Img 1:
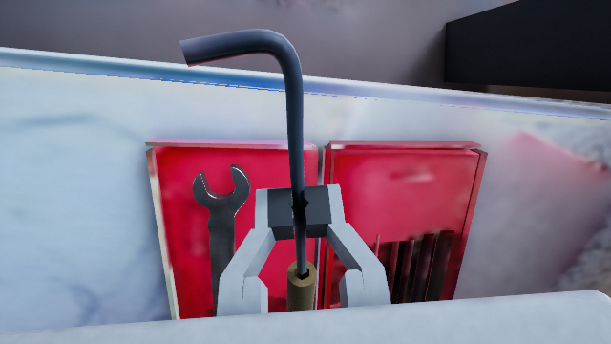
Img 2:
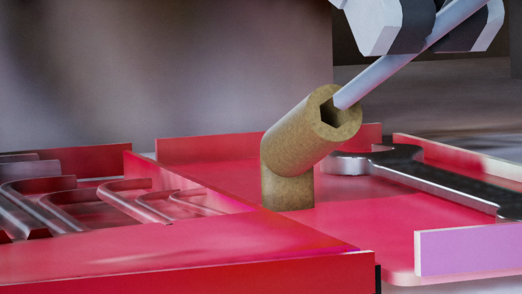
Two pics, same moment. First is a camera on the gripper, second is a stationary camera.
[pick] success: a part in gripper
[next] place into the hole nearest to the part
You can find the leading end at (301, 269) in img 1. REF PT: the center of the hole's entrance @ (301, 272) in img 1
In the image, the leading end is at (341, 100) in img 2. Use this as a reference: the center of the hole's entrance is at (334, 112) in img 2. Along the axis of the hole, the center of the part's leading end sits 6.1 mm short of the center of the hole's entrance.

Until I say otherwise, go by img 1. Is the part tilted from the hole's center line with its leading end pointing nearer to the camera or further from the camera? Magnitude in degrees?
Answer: 2° further

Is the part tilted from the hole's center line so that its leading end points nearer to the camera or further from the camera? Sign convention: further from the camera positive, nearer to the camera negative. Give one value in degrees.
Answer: 2

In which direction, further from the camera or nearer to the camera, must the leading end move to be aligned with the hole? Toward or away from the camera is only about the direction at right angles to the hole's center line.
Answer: Further

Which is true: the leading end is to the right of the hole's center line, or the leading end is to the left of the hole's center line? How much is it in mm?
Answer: 0.1 mm left

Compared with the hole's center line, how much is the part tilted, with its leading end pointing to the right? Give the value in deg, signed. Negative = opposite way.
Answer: 3

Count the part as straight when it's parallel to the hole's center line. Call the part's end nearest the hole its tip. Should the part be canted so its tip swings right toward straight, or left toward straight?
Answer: Left
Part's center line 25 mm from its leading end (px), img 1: (300, 243)
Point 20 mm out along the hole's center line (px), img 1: (303, 252)
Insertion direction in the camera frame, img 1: [-0.04, 0.77, 0.64]
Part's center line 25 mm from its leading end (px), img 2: (379, 72)
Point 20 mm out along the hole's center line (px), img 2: (359, 93)
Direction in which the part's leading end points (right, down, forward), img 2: [-0.36, 0.28, 0.89]
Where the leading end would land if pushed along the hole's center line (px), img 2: (334, 106)
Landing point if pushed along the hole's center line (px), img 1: (301, 275)
